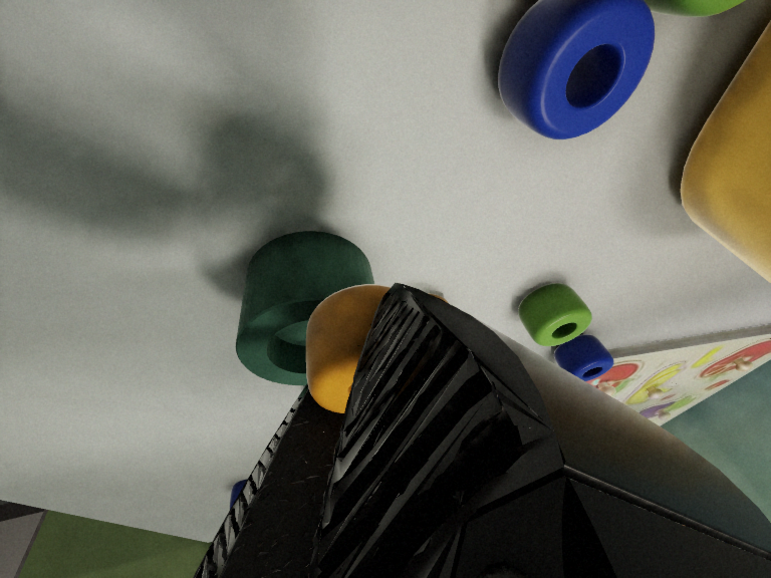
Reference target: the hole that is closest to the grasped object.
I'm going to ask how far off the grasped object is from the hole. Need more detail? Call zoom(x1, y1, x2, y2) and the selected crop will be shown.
zoom(100, 70, 490, 460)
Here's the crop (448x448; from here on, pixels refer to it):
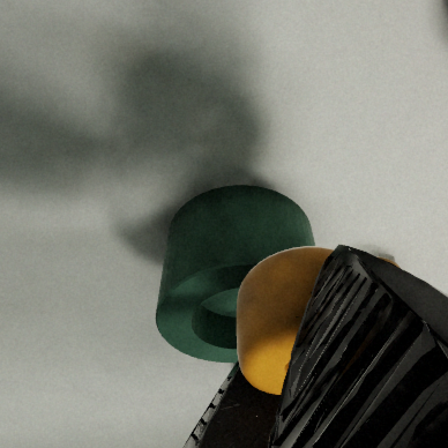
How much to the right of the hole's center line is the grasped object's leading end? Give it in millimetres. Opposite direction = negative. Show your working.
Leading end at [302, 285], hole at [247, 321]
Gap along the axis ≈ 8.8 mm
Pushed straight in, it lands at [296, 256]
Its miss has a component of 55.7 px to the right
Scale that way ≈ 4.01 px/mm
Offset = 55.7 / 4.01 = 13.9 mm
Answer: +13.9
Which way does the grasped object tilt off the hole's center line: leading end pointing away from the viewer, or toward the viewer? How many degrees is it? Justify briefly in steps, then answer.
Leading end at [302, 285]
10 mm back along its center line: [309, 324]
If it were straight, that would be at [309, 324]
The difference has a component of 0.3 px away from the viewer
At about 2.8 px/mm, that's 0.3 / 2.8 = 0.1 mm
Its tail end leans asin(0.1 / 10) = 1° that way, so its leading end points toward the viewer
Answer: 1° toward
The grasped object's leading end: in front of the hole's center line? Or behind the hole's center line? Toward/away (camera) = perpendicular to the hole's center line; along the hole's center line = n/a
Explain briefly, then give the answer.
Leading end at [302, 285], hole at [247, 321]
Gap along the axis ≈ 8.8 mm
Pushed straight in, it lands at [296, 256]
Its miss has a component of 57.1 px toward the viewer
Scale that way ≈ 2.47 px/mm
Offset = 57.1 / 2.47 = 23.1 mm
Answer: in front
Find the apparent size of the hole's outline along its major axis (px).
110
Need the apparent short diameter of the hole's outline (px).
62
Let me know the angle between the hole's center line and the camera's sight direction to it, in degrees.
56
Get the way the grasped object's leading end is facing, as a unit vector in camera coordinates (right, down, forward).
[-0.18, -0.72, 0.67]
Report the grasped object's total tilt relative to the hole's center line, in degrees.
1
